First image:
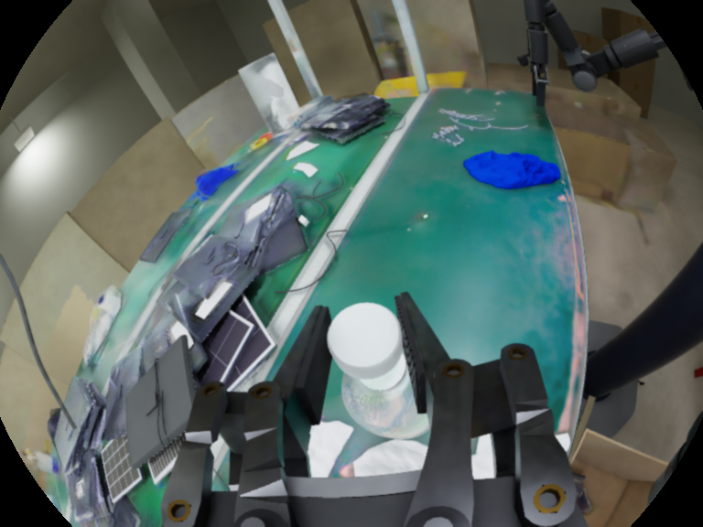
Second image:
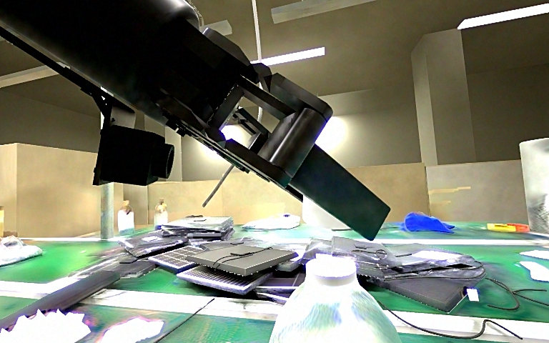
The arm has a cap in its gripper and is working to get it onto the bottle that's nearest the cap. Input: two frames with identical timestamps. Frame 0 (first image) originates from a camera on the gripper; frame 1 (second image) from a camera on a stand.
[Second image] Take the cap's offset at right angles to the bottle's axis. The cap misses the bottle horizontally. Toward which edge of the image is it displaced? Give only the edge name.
right
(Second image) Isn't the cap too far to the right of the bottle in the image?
Yes
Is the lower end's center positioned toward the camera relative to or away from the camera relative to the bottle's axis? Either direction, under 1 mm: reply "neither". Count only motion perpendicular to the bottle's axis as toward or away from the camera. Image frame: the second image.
away
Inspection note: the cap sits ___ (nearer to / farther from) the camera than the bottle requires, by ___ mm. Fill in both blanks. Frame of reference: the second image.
Farther from, 1.9 mm
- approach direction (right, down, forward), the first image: [0.31, 0.59, 0.75]
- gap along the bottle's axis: 28.0 mm
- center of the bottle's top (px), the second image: [330, 266]
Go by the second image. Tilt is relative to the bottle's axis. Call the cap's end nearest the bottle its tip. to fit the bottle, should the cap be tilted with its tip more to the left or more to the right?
right
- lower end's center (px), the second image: [330, 219]
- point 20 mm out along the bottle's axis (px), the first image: [372, 356]
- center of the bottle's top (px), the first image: [380, 366]
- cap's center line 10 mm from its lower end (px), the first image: [365, 339]
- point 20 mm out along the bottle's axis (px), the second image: [327, 233]
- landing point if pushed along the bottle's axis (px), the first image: [379, 361]
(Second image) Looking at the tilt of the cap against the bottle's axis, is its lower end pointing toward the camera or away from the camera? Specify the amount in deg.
away, 7 degrees
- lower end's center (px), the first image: [367, 346]
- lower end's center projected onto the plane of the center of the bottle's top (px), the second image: [334, 265]
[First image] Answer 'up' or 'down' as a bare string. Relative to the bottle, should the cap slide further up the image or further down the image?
down
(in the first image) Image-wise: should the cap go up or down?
Down
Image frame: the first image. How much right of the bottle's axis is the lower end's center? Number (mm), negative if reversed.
-0.5
